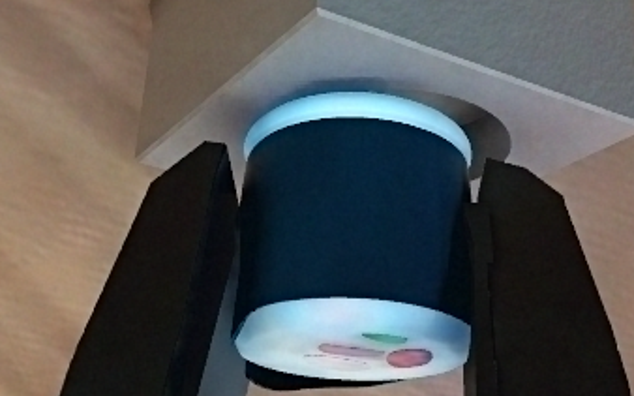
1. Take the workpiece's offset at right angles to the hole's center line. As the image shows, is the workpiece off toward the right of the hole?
No
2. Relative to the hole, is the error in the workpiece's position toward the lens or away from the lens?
Toward the lens
